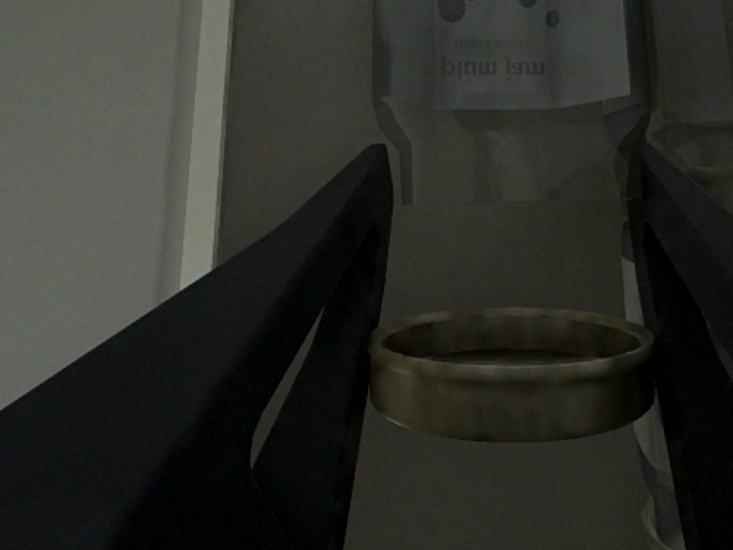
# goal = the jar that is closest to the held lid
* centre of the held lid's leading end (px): (510, 330)
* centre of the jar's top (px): (520, 202)
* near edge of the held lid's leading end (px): (509, 367)
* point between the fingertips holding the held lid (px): (508, 167)
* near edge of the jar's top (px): (522, 201)
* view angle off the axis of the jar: 90°
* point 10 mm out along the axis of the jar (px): (522, 262)
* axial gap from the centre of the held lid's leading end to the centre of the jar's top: 21.2 mm
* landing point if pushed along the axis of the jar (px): (506, 202)
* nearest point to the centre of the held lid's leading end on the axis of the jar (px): (525, 332)

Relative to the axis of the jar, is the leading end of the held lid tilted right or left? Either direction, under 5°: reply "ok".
ok

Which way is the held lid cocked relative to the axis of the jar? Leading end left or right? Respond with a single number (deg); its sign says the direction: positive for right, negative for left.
+1

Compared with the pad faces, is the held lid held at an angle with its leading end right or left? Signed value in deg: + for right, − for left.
0
